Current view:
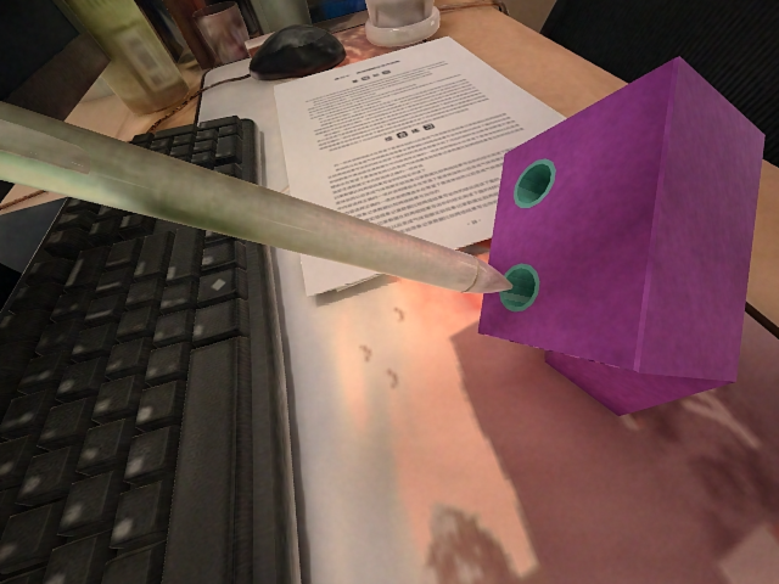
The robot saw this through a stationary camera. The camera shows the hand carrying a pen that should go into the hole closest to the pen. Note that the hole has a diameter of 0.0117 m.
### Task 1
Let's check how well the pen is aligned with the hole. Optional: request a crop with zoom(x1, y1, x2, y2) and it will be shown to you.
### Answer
zoom(390, 200, 590, 400)
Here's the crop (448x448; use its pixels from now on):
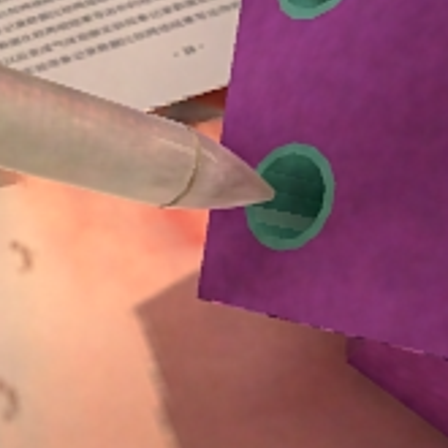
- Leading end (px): x=270, y=194
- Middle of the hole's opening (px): x=286, y=196
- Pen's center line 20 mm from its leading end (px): x=152, y=160
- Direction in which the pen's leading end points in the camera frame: [0.88, 0.19, 0.44]
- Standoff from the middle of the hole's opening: 2.6 mm
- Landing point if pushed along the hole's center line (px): x=285, y=198
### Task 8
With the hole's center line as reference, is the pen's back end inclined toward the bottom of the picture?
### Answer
No
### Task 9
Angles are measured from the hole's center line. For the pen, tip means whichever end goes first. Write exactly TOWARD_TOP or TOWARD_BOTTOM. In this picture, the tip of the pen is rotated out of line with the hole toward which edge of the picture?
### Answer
TOWARD_BOTTOM
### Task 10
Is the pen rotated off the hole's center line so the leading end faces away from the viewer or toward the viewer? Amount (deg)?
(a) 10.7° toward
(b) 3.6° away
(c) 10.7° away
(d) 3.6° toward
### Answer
b
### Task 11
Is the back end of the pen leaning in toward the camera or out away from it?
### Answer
toward
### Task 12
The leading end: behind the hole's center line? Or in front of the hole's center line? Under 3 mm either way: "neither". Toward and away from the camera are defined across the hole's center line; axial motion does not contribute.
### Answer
neither
